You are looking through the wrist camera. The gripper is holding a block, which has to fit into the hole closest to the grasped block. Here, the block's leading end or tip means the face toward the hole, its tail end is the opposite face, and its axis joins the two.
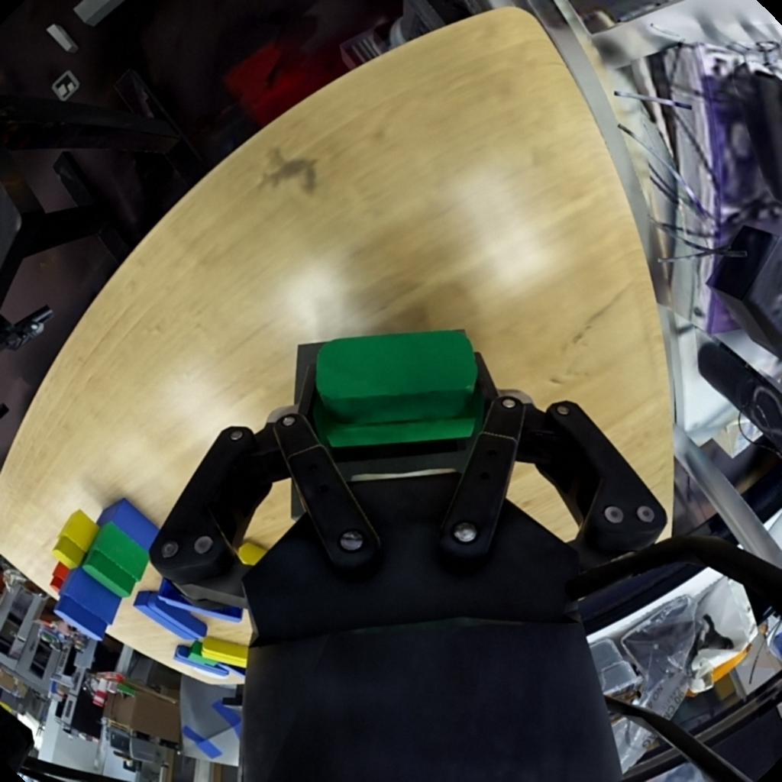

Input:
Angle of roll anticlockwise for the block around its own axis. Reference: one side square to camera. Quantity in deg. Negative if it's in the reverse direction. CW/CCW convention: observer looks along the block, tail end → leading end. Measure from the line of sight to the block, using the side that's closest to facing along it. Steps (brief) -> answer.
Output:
Across its leading end, its midline runs from [331, 416] to [466, 406]
Square to the camera, that would run from [331, 416] to [466, 406]
So it's rolled about 0°
So: 0

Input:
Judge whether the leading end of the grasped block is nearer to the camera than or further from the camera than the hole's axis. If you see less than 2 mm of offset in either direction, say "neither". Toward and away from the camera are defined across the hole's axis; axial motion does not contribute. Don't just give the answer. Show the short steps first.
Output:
Leading end at [399, 411], hole at [393, 423]
Gap along the axis ≈ 13.4 mm
Pushed straight in, it lands at [399, 424]
Its miss has a component of 1.0 px nearer to the camera
Scale that way ≈ 1.82 px/mm
Offset = 1.0 / 1.82 = 0.5 mm
So: neither
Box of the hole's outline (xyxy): [325, 386, 466, 463]
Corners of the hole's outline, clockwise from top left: [325, 398], [454, 386], [466, 450], [325, 463]
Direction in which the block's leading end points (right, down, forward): [0.05, 0.51, 0.86]
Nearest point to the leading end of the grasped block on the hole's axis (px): [392, 410]
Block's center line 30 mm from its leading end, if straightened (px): [397, 376]
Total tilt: 1°
